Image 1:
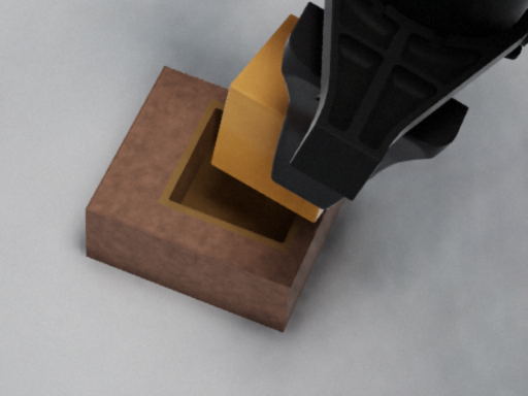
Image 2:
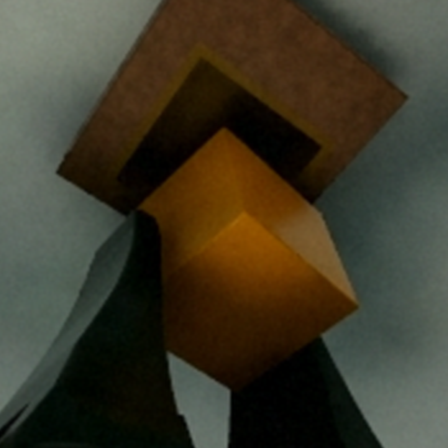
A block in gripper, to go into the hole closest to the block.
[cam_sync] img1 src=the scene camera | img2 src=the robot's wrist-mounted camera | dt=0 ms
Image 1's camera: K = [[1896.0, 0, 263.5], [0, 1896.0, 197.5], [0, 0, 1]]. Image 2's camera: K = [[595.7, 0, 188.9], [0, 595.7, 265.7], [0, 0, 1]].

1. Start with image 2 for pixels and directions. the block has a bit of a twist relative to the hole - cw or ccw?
cw
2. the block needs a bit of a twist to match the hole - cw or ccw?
ccw
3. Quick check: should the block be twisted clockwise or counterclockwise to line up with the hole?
counterclockwise
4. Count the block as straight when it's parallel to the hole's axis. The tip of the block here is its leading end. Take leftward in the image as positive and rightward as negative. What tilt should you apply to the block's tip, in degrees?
-2.8°
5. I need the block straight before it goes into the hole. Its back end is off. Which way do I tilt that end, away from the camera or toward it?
Toward the camera.
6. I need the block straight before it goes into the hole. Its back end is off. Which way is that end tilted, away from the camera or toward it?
Away from the camera.
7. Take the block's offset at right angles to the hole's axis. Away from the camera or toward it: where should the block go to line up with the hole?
Toward it
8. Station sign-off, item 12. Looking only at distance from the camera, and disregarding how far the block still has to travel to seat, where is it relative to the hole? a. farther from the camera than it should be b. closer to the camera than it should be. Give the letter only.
a
